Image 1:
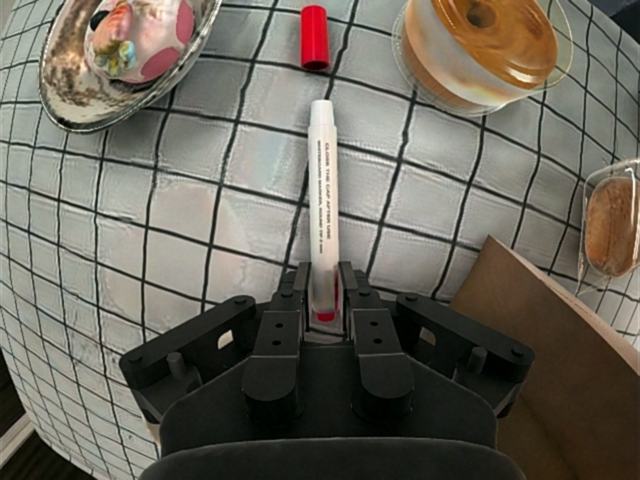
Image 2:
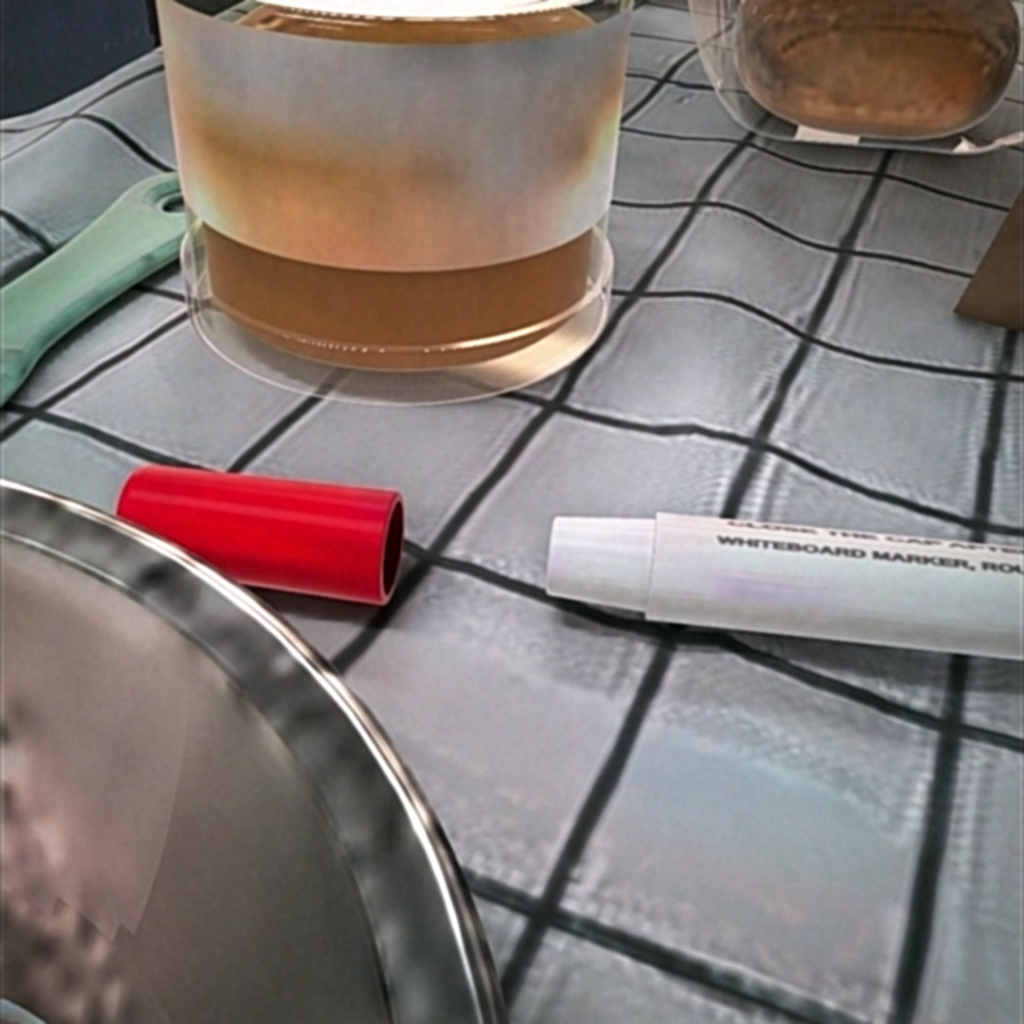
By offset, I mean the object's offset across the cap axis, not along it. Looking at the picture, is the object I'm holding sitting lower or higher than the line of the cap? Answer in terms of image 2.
higher

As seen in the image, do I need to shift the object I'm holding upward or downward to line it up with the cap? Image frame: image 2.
downward

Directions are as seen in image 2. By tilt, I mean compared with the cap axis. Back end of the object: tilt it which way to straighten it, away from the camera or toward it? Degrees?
Away from the camera, 2°

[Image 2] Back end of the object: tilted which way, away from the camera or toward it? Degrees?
Toward the camera, 2°

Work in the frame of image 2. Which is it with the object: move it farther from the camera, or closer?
Move it closer to the camera, 2.1 mm.

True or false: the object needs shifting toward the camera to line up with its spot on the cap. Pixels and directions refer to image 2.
True
